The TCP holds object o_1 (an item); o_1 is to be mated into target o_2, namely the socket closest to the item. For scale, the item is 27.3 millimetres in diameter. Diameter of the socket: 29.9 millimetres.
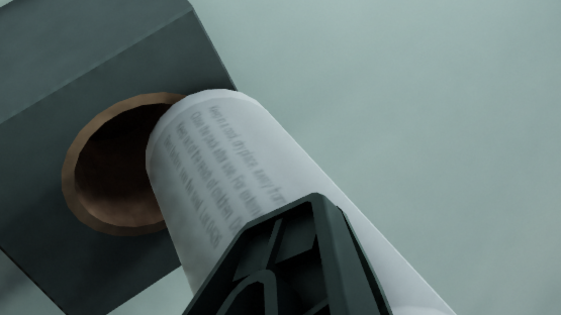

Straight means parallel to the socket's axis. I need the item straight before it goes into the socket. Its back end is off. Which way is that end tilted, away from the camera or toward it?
Toward the camera.
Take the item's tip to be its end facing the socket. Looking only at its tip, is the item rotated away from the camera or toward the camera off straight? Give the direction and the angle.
Away from the camera, 14°
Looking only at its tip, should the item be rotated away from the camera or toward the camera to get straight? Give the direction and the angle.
Toward the camera, 14°
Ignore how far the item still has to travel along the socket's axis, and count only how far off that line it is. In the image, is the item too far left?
No
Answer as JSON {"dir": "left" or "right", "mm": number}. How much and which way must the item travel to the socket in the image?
{"dir": "left", "mm": 12.7}
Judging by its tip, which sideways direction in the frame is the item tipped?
Right
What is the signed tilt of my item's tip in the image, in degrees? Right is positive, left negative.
2°
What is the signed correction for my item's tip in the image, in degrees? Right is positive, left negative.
-2°
